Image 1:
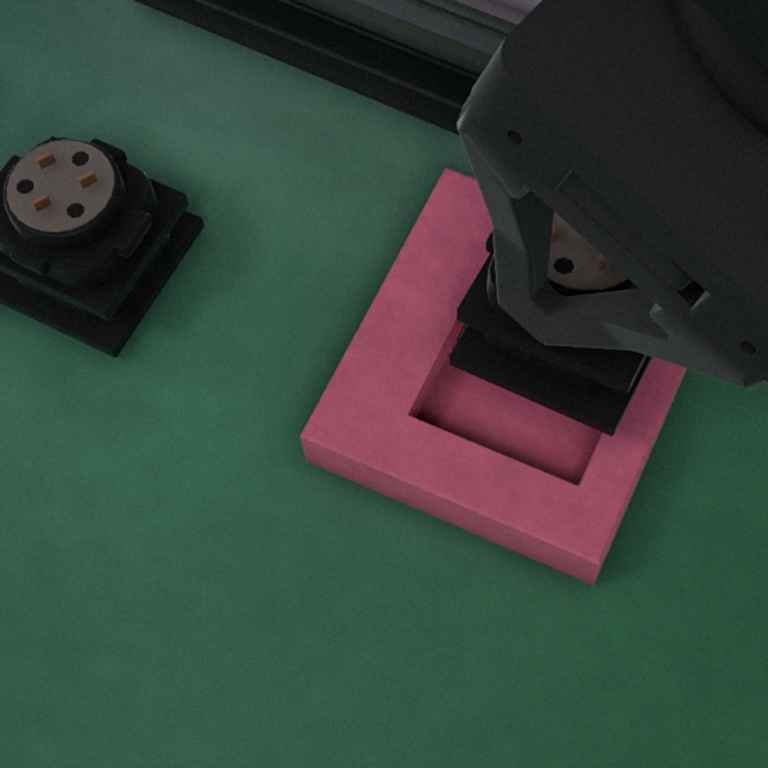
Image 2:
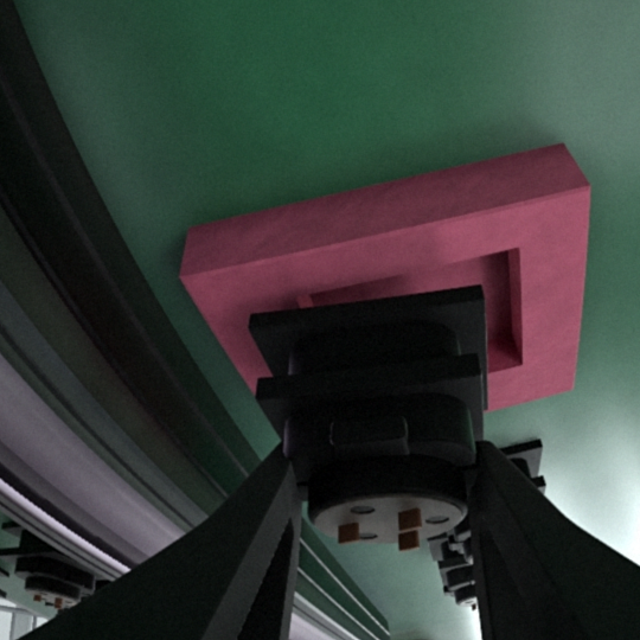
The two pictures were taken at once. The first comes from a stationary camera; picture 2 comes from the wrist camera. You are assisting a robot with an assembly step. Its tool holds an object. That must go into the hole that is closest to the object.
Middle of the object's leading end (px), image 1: (569, 327)
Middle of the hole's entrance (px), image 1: (530, 368)
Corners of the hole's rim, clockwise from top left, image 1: (486, 259), (651, 322), (578, 486), (407, 415)
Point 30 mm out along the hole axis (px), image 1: (536, 307)
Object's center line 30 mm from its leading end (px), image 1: (582, 253)
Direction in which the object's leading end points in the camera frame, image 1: [0.02, 0.49, 0.87]
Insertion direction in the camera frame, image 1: [0.05, 0.43, 0.90]
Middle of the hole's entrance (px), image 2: (422, 336)
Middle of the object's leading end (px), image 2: (380, 361)
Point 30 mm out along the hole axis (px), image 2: (447, 454)
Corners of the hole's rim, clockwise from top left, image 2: (295, 296), (519, 246), (522, 365), (345, 404)
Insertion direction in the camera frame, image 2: [-0.12, -0.61, 0.78]
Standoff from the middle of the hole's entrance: 8 mm
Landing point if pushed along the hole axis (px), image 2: (375, 332)
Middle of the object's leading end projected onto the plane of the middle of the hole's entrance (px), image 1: (566, 342)
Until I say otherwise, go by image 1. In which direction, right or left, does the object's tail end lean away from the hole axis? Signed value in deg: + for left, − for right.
-1
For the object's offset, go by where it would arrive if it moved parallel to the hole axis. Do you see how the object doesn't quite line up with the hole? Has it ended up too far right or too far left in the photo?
It's ended up too far right.
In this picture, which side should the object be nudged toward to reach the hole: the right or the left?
It should be nudged toward the left.
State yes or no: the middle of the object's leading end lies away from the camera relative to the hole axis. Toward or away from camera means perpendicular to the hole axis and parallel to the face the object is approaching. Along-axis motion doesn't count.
Yes
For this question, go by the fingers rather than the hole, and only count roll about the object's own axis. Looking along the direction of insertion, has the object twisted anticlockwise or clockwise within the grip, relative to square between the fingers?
anticlockwise
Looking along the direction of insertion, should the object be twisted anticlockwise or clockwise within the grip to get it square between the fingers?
clockwise
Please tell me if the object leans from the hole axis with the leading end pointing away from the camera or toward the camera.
Toward
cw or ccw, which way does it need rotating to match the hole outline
ccw
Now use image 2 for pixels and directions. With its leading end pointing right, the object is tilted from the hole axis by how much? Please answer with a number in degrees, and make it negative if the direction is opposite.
4
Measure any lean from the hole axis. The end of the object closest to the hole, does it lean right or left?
It leans right.
